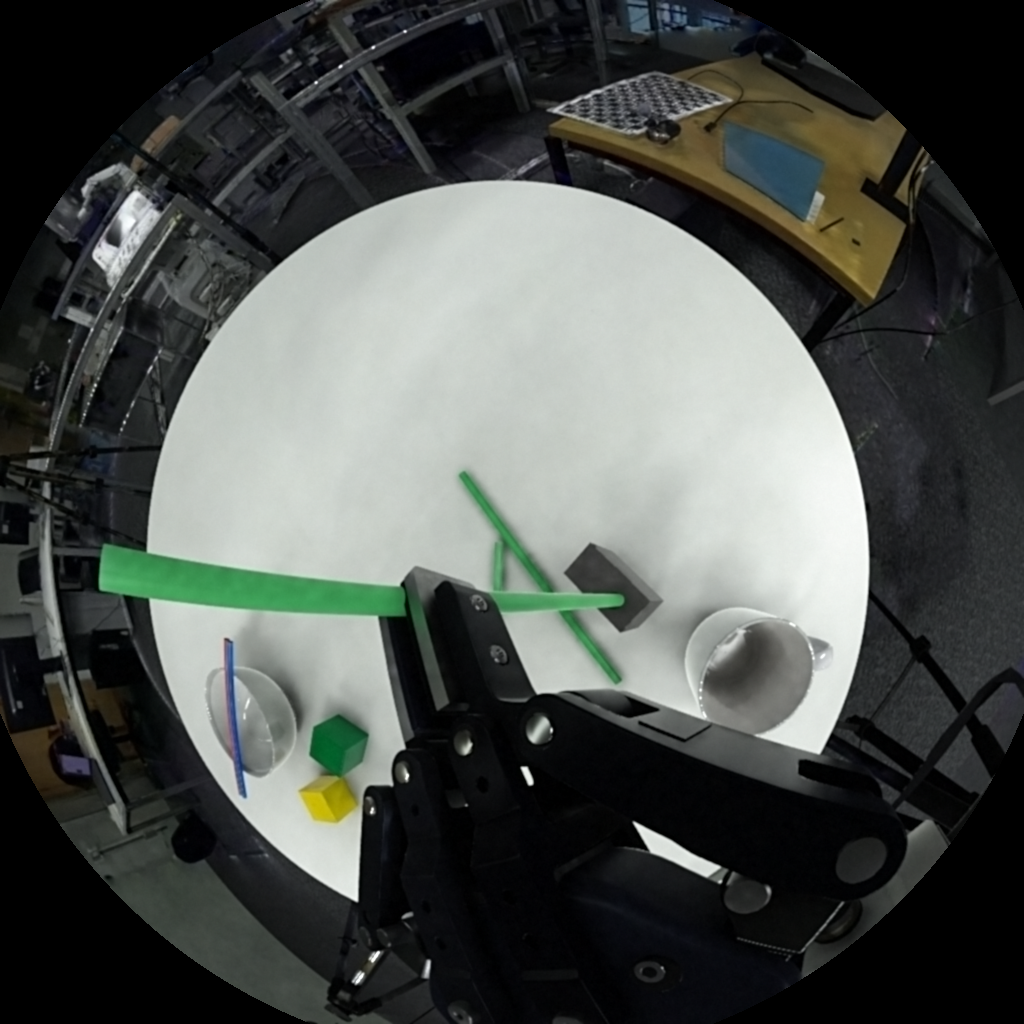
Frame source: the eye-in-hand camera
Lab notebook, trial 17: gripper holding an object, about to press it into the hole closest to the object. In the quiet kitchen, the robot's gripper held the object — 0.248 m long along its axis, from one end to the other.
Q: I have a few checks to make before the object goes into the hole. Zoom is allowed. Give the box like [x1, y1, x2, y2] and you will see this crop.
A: [590, 550, 690, 650]
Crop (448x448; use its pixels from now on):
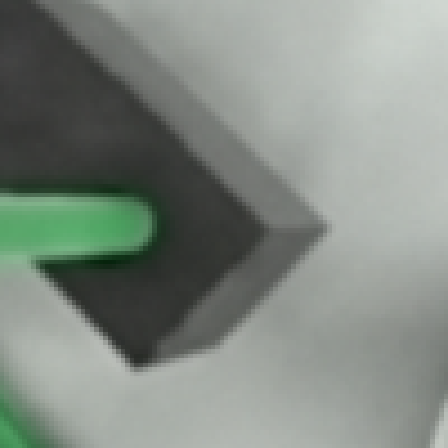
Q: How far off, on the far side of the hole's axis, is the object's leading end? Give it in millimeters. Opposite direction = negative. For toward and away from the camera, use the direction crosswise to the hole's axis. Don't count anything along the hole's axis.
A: -4
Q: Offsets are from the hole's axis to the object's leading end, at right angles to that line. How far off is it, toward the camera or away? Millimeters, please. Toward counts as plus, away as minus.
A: +4 mm
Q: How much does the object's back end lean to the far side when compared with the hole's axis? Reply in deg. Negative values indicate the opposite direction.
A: 1.3
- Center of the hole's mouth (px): x=108, y=228
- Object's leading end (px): x=127, y=224
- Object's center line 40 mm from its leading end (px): x=31, y=229
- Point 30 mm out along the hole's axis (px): x=43, y=228
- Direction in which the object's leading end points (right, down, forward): [0.55, 0.20, 0.81]
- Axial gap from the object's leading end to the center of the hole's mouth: 4 mm
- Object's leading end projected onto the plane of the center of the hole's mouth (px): x=134, y=225
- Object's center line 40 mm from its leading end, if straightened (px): x=38, y=224
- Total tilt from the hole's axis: 1.6°
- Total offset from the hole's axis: 4 mm
